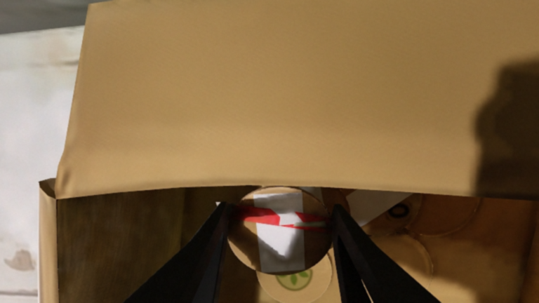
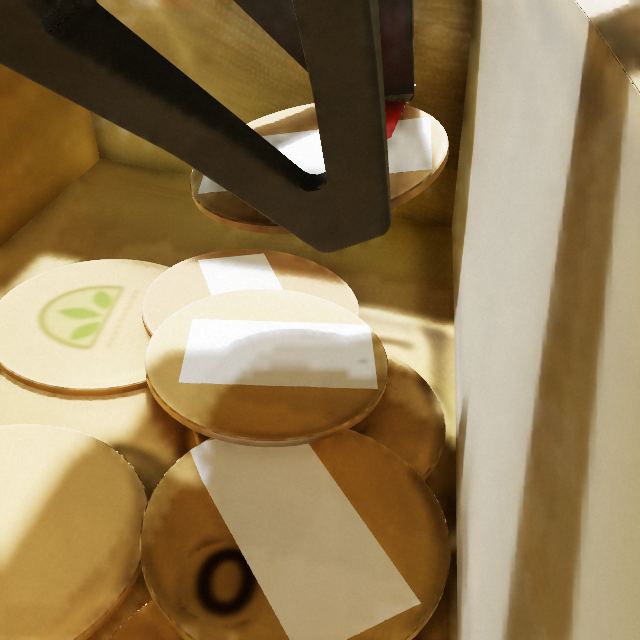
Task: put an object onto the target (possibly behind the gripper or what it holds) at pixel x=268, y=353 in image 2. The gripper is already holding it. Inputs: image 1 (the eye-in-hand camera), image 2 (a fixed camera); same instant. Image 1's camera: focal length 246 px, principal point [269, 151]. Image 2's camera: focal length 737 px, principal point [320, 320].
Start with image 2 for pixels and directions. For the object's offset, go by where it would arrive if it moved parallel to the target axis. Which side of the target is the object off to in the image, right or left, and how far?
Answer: Right, 8.3 mm
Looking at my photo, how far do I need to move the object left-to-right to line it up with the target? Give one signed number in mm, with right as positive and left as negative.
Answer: -8.3 mm
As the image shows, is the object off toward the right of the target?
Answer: Yes
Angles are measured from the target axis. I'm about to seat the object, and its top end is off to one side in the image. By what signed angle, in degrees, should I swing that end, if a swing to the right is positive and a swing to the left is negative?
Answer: 14°
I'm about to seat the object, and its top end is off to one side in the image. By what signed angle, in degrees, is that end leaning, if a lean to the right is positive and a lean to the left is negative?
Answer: -14°
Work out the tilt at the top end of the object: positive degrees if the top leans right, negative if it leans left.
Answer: -14°
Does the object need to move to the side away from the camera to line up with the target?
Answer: No
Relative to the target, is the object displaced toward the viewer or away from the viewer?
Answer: Away from the viewer
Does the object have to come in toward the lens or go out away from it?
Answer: in
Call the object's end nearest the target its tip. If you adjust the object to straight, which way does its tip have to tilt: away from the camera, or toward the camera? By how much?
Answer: Toward the camera, 4 degrees
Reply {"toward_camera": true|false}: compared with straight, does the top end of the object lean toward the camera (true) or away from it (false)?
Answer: {"toward_camera": true}
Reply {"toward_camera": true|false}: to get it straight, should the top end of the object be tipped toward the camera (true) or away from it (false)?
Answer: {"toward_camera": false}
